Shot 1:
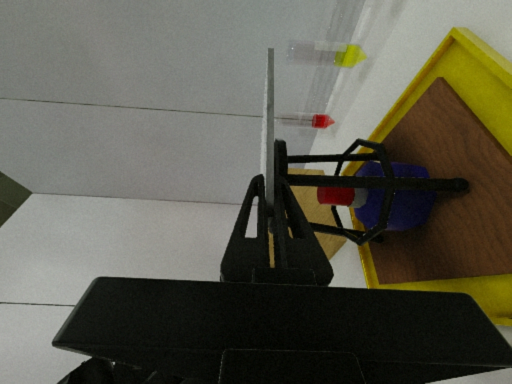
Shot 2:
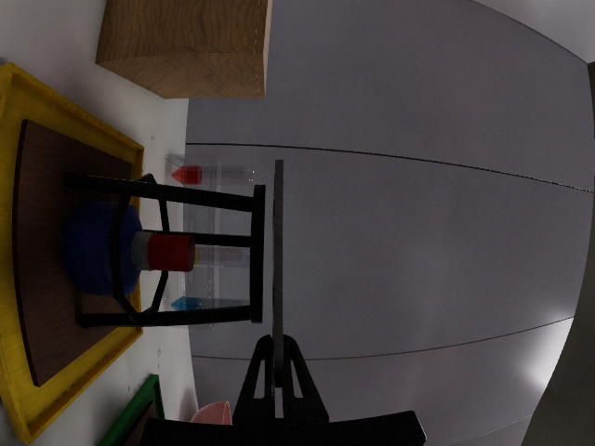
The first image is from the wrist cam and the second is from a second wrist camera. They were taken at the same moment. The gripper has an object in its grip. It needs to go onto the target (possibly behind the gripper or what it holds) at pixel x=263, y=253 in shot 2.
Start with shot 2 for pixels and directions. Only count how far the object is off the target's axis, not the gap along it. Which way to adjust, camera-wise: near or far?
Near.
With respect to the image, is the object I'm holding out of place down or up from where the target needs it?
down
